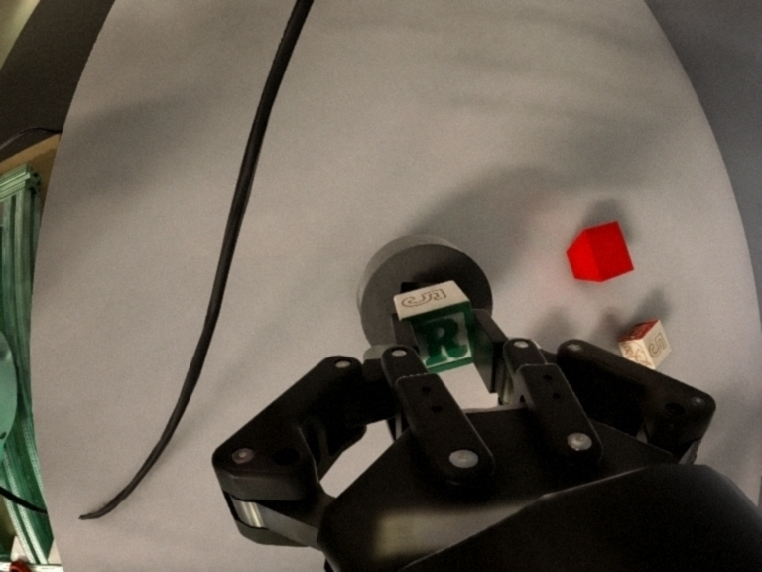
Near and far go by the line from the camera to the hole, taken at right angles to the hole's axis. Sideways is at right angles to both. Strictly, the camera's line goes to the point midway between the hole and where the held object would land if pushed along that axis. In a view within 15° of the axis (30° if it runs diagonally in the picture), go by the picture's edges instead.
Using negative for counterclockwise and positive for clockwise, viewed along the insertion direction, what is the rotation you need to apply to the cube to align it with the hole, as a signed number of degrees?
+18.0°

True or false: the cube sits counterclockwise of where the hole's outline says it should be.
True.

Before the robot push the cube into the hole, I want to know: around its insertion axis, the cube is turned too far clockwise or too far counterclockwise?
Too far counterclockwise

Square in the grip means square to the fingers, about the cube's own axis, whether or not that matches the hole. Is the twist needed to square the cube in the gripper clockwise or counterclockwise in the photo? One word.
clockwise

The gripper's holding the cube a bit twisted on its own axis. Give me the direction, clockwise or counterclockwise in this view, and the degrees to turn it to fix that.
Clockwise, 12.6°

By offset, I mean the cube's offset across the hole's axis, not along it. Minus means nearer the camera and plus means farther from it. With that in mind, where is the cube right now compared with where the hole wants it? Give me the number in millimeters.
-3 mm

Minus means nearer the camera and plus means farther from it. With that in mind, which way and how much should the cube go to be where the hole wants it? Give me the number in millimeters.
+3 mm
